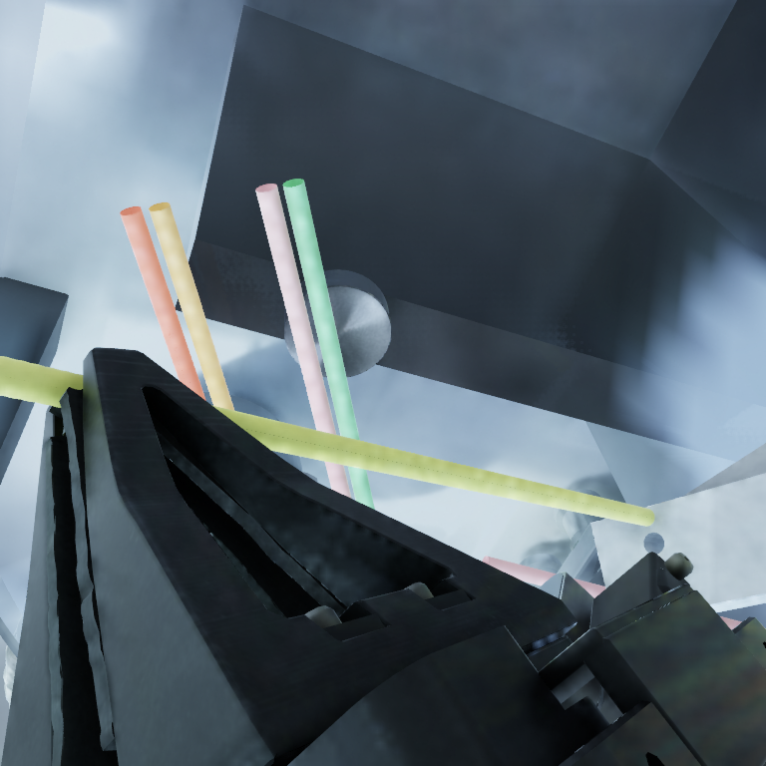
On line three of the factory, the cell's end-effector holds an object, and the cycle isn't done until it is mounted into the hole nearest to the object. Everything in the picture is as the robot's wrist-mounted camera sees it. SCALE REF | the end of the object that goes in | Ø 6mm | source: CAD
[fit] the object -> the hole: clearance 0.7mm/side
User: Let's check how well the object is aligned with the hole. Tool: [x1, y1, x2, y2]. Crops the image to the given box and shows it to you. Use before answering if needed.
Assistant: [570, 450, 700, 580]
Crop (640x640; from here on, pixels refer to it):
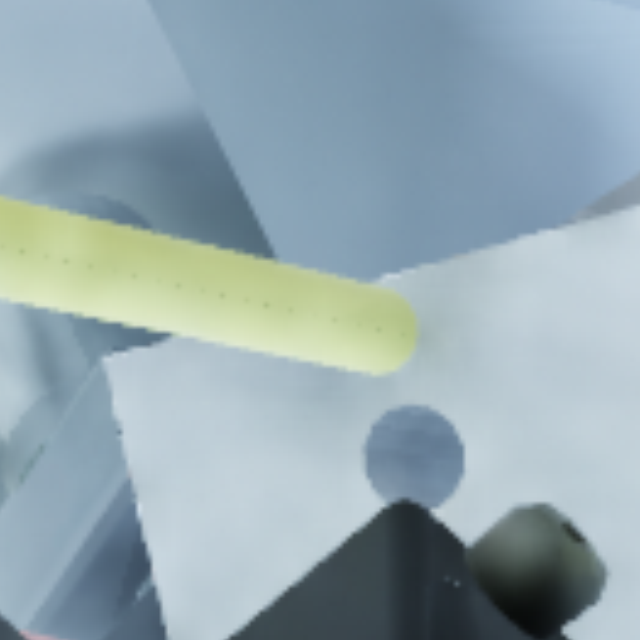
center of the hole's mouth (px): [413, 458]
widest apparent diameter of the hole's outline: 109 px
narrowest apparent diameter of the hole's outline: 100 px
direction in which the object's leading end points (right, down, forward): [0.67, 0.21, 0.71]
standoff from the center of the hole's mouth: 4.4 mm
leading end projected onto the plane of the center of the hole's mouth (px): [404, 335]
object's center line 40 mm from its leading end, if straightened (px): [84, 277]
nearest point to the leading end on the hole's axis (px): [385, 454]

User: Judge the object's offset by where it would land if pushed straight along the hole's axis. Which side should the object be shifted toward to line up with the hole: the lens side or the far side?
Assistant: the lens side
